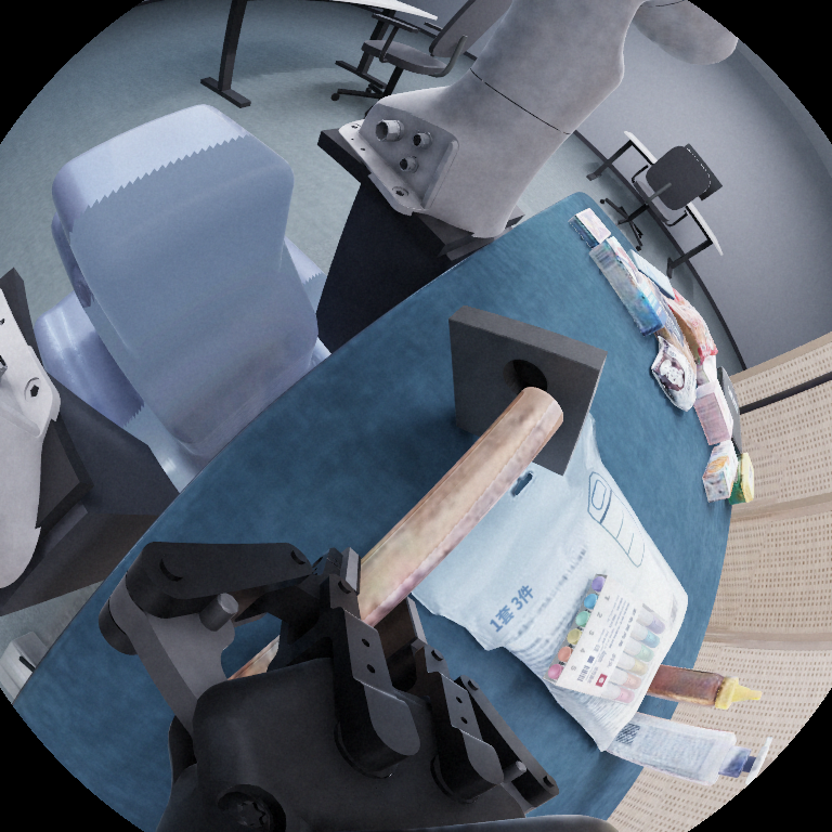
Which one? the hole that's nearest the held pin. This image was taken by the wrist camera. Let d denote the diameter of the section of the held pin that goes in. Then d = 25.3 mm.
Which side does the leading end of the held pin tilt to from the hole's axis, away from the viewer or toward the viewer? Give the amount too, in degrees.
toward, 15°
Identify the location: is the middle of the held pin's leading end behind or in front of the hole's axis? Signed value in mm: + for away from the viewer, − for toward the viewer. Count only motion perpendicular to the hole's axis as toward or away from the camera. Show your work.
Leading end at (544, 404), hole at (524, 380)
Gap along the axis ≈ 16.9 mm
Pushed straight in, it lands at (556, 383)
Its miss has a component of 14.5 px toward the viewer
Scale that way ≈ 1.33 px/mm
Offset = 14.5 / 1.33 = 10.9 mm
=> -10.9
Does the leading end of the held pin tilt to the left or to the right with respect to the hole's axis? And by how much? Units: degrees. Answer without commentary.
right, 7°
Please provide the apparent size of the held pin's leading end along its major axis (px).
49 px
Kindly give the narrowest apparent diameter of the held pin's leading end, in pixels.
23 px
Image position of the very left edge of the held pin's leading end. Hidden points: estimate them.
(525, 388)
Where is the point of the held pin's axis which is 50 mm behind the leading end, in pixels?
(478, 480)
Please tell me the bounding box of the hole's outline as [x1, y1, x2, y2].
[502, 359, 547, 399]
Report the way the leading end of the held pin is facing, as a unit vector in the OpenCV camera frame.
[0.70, -0.69, 0.21]
